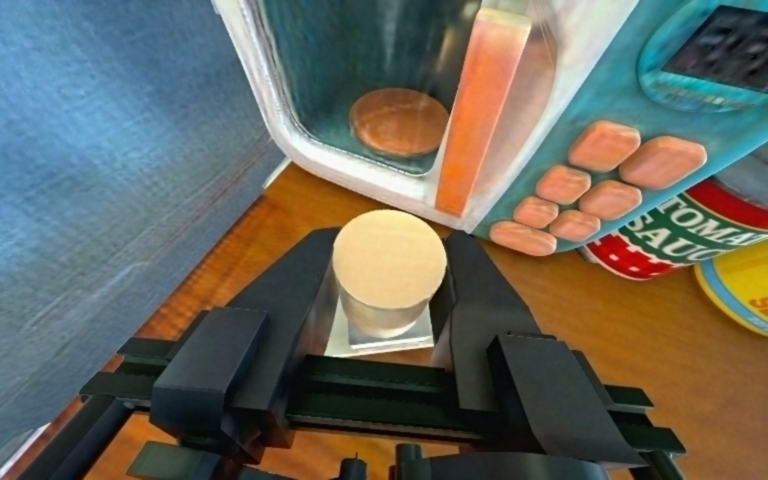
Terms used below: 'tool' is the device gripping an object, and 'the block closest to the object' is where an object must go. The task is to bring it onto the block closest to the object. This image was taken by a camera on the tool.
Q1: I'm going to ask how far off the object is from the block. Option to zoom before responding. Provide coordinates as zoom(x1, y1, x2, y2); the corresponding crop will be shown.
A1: zoom(330, 230, 480, 380)
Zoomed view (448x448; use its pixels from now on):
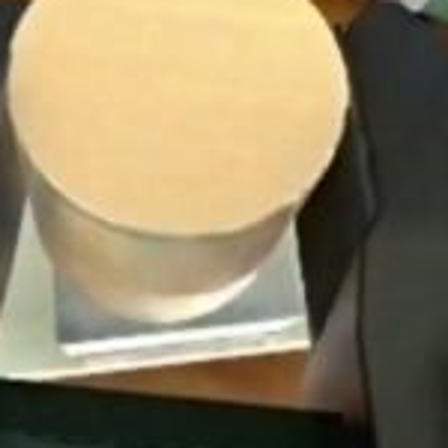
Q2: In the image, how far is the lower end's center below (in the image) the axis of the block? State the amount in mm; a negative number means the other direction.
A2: 0.0
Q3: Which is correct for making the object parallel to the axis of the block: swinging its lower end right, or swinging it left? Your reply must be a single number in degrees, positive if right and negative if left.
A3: 1
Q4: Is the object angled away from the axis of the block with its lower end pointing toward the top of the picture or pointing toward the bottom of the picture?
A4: down
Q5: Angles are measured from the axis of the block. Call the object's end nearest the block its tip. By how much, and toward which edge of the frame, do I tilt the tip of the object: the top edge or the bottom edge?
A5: 5° toward the top edge
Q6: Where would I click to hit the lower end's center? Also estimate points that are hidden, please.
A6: (156, 194)
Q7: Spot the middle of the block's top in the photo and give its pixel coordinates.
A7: (170, 209)
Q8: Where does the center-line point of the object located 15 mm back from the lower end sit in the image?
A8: (166, 140)
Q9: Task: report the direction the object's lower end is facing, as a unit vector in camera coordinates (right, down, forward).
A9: [-0.07, 0.56, 0.83]
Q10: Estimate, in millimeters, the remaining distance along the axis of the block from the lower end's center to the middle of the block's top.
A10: Hard to tell from nearly end-on: roughly 3 to 14 mm. A side view would settle it.
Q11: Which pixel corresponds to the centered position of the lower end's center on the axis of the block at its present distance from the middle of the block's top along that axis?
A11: (173, 194)
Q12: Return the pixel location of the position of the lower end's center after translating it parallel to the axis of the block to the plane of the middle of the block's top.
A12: (154, 209)
